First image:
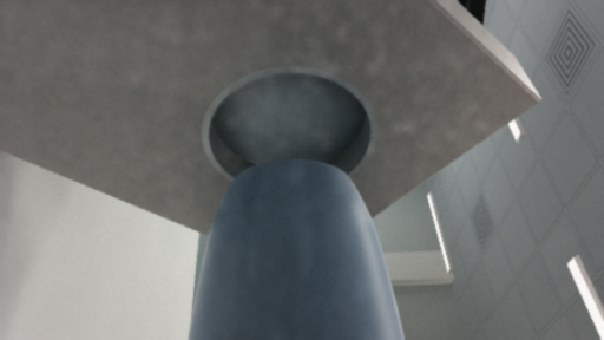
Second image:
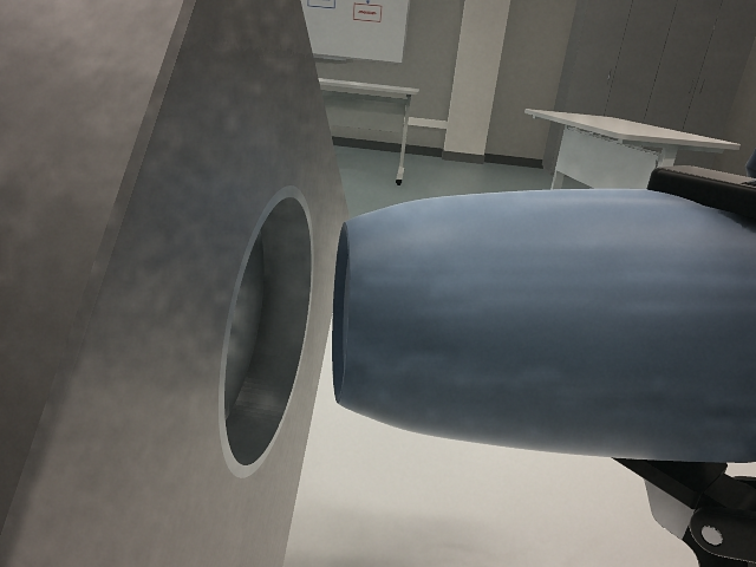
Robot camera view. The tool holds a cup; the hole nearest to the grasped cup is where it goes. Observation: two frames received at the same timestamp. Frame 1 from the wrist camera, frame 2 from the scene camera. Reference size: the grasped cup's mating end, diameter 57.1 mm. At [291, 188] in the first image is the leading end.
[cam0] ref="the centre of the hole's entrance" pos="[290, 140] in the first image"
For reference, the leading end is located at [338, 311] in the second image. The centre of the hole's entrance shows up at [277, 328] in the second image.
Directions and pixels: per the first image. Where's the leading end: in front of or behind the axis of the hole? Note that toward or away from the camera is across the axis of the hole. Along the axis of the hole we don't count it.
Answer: Behind

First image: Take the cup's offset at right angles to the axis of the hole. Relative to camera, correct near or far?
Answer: Near

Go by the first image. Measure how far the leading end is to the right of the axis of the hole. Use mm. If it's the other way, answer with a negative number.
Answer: -0.5

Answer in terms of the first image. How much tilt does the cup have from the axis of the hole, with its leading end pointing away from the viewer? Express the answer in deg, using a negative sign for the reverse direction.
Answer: -15

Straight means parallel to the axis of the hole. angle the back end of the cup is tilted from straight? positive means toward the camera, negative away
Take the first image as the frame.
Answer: -15°
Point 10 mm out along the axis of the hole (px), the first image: [291, 158]
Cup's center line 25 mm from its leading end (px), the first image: [293, 250]
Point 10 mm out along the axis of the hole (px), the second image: [318, 335]
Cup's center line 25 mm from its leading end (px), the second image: [432, 315]
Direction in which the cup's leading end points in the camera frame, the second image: [-0.99, -0.04, -0.16]
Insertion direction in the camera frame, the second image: [-0.99, -0.14, 0.09]
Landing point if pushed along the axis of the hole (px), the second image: [294, 305]
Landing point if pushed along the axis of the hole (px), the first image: [290, 166]
